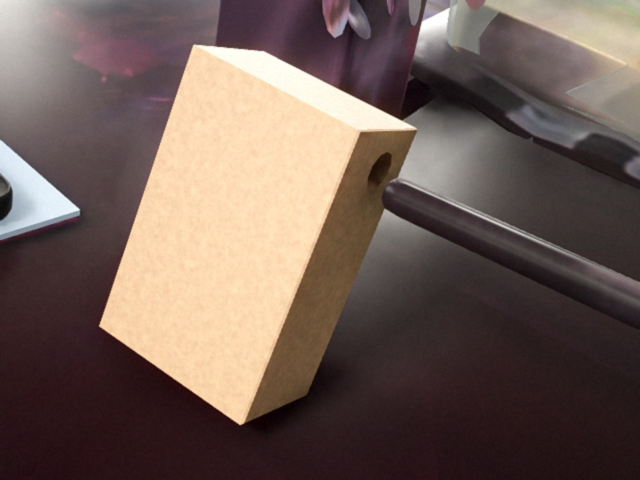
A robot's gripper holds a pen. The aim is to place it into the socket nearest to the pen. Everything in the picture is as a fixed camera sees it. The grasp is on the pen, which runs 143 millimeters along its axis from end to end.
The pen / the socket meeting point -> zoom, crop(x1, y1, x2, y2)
crop(350, 80, 530, 260)
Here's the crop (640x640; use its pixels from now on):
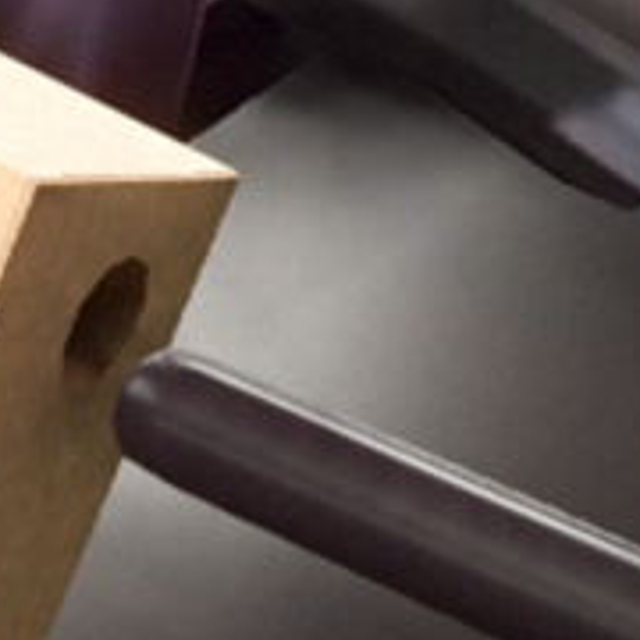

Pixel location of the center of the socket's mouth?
(105, 323)

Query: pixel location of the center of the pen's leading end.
(145, 401)

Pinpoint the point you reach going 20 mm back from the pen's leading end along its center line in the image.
(394, 514)

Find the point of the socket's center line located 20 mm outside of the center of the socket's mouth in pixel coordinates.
(359, 459)

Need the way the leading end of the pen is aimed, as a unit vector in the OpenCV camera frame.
[-0.74, -0.38, 0.55]

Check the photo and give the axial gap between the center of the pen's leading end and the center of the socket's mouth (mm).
5.4

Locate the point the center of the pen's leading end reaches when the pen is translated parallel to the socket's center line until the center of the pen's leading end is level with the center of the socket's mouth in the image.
(79, 365)

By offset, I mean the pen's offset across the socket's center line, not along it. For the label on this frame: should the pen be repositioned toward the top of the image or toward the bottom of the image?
Top

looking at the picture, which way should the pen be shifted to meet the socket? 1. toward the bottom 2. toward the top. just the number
2

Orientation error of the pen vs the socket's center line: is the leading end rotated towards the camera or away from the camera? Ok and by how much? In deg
10° away

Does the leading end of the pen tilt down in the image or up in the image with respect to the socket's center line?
down

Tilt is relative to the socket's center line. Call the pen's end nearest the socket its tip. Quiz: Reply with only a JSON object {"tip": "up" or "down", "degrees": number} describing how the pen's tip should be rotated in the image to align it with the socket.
{"tip": "up", "degrees": 3}

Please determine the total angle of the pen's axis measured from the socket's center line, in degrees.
10
